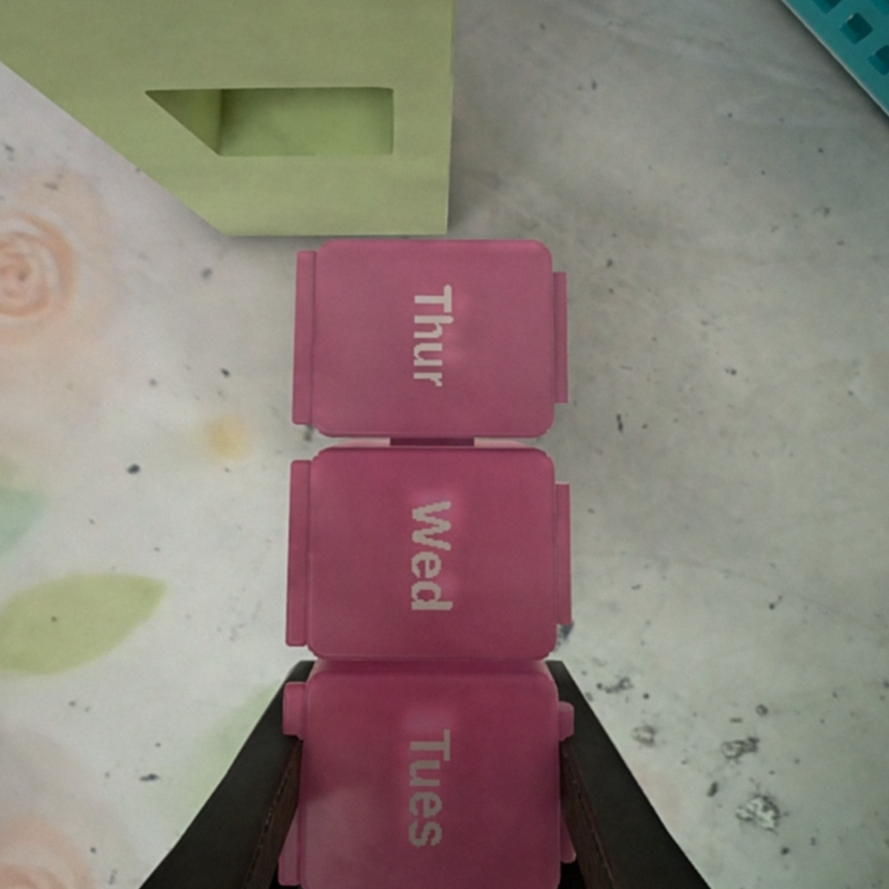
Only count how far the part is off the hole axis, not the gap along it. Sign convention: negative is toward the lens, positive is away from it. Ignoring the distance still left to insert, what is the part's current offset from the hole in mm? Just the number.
-9.8
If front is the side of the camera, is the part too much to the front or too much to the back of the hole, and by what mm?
Too much to the front, 9.8 mm.
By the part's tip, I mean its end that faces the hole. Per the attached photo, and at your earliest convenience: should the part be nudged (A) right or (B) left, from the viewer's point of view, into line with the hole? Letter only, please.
B
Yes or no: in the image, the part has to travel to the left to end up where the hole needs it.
Yes
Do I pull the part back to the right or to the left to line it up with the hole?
left
